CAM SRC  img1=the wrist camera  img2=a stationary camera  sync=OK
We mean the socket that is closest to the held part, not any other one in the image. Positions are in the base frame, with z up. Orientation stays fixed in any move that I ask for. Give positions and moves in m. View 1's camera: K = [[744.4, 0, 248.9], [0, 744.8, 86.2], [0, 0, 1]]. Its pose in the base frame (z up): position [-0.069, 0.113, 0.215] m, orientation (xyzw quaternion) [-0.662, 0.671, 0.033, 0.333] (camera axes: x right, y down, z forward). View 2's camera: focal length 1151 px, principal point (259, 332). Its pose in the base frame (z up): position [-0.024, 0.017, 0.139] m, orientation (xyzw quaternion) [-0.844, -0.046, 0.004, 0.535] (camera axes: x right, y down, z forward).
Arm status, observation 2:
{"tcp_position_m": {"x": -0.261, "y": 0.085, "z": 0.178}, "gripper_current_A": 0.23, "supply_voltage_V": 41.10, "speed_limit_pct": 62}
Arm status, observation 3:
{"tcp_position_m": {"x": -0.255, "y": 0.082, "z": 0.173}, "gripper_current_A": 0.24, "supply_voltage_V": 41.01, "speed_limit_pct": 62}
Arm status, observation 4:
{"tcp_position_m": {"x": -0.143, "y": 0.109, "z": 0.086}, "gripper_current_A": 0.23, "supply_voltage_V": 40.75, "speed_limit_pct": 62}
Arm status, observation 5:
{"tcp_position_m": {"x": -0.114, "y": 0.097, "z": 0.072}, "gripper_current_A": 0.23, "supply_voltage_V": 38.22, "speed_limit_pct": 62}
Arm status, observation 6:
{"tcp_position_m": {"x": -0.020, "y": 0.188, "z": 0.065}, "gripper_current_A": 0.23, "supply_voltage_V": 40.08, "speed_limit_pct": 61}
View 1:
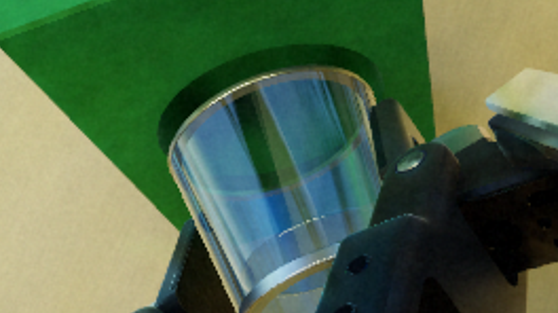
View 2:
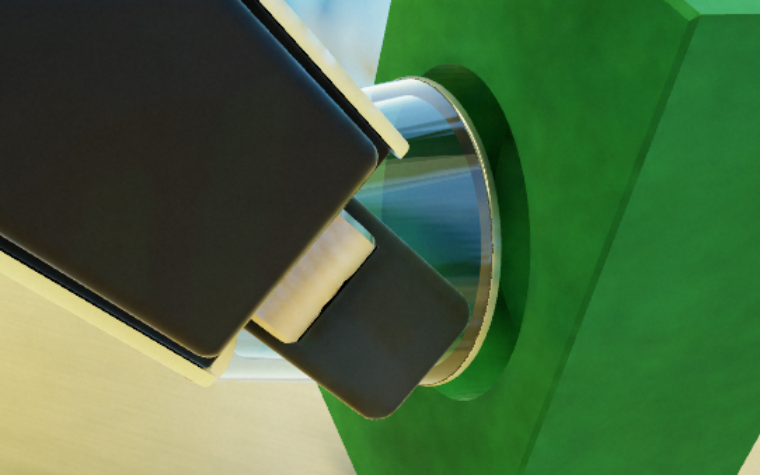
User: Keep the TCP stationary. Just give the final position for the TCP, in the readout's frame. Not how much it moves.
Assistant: {"x": -0.020, "y": 0.188, "z": 0.065}
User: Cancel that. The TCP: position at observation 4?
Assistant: {"x": -0.143, "y": 0.109, "z": 0.086}
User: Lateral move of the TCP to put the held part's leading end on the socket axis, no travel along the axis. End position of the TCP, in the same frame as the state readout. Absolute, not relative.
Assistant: {"x": -0.020, "y": 0.187, "z": 0.065}
